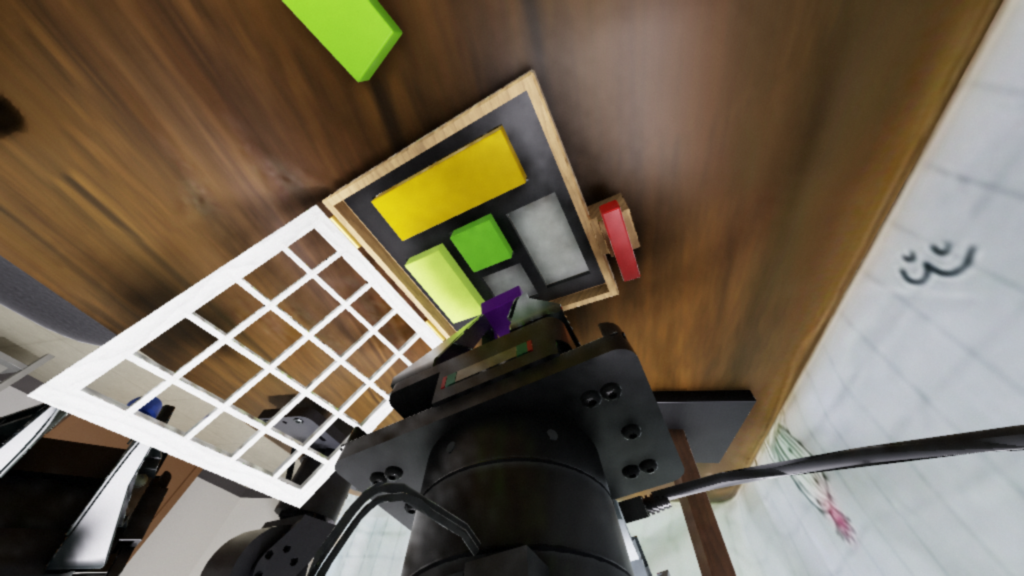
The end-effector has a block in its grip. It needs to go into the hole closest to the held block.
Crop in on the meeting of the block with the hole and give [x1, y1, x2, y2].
[460, 260, 570, 370]
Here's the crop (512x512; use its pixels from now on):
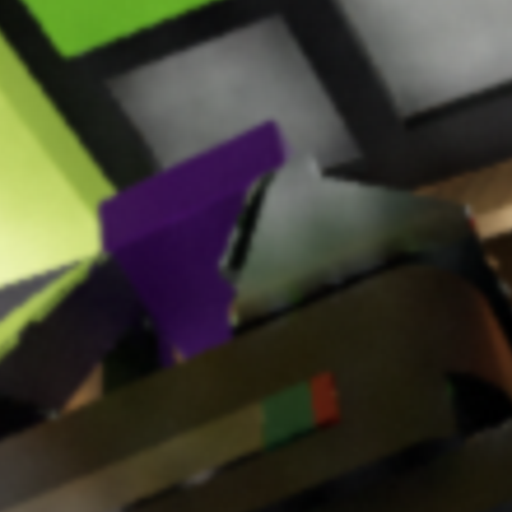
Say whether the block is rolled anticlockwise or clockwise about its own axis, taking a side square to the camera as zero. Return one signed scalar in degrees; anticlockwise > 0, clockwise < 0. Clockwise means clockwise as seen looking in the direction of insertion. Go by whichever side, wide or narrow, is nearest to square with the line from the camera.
21
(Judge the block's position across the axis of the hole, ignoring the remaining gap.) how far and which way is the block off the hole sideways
1 mm right
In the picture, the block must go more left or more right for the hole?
More left
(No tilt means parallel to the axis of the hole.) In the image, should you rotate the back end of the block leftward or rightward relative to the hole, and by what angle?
Leftward, 11°
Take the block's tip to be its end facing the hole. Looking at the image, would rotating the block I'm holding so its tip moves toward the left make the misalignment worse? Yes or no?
Yes
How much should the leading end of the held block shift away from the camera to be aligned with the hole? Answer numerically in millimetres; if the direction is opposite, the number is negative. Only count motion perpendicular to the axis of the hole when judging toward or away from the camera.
-6
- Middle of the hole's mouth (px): [233, 127]
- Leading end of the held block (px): [229, 224]
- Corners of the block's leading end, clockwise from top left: [95, 200], [273, 115], [357, 246], [190, 322]
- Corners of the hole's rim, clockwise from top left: [92, 85], [280, 13], [371, 168], [192, 228]
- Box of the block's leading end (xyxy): [95, 115, 357, 322]
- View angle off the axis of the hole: 39°
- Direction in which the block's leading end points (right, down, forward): [-0.11, -0.59, 0.80]
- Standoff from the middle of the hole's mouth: 14 mm
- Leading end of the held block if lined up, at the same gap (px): [225, 189]
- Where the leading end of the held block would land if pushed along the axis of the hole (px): [238, 161]
